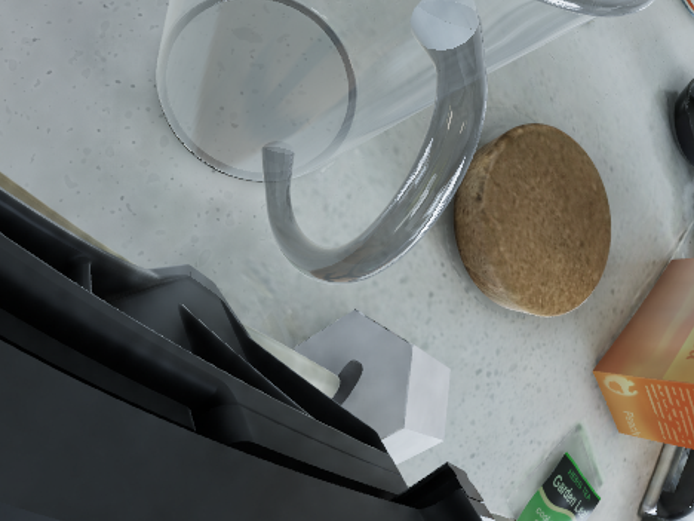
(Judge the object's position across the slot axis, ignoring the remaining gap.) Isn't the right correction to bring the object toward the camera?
No

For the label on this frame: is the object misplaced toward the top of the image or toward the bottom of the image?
Bottom
